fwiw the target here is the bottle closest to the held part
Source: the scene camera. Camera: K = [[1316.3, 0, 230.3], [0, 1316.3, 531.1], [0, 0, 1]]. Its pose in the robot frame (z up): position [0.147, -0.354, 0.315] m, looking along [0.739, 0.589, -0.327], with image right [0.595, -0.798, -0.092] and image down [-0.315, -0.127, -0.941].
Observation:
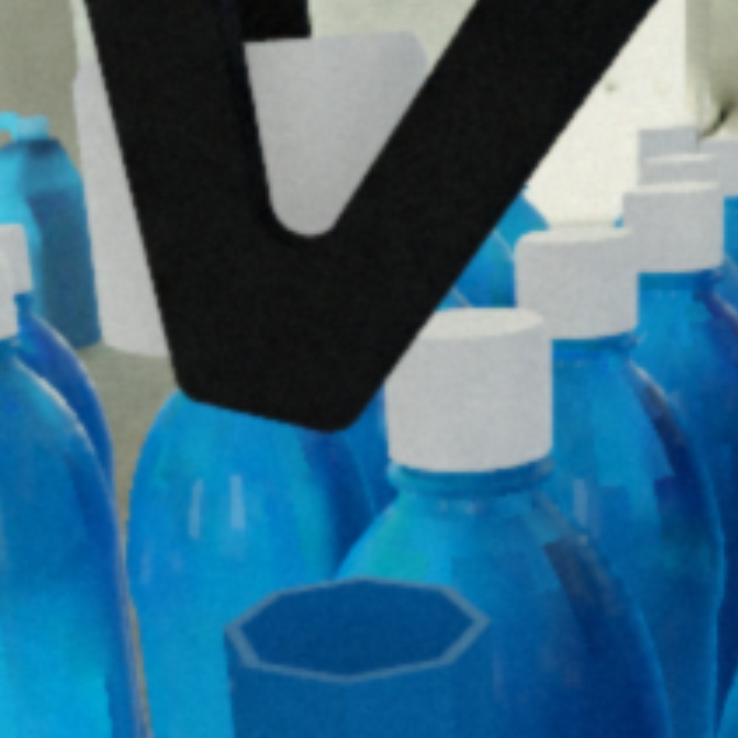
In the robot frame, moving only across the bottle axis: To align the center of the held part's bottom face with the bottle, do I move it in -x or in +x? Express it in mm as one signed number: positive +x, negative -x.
-1.3
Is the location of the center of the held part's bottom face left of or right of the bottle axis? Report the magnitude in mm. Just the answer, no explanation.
left, 6.0 mm
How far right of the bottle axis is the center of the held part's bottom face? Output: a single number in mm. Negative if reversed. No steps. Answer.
-6.0
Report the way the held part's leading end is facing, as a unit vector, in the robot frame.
[0.00, 0.01, -1.00]
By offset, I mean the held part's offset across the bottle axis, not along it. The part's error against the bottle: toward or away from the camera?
Away
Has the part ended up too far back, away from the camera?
Yes
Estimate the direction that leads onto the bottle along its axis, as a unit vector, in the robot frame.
[0.00, 0.00, -1.00]
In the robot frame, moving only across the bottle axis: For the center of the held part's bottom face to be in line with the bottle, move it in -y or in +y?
-y
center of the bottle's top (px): [354, 624]
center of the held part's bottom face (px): [267, 321]
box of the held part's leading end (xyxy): [101, 290, 435, 358]
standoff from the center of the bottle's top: 28.6 mm
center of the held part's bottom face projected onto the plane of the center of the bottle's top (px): [291, 605]
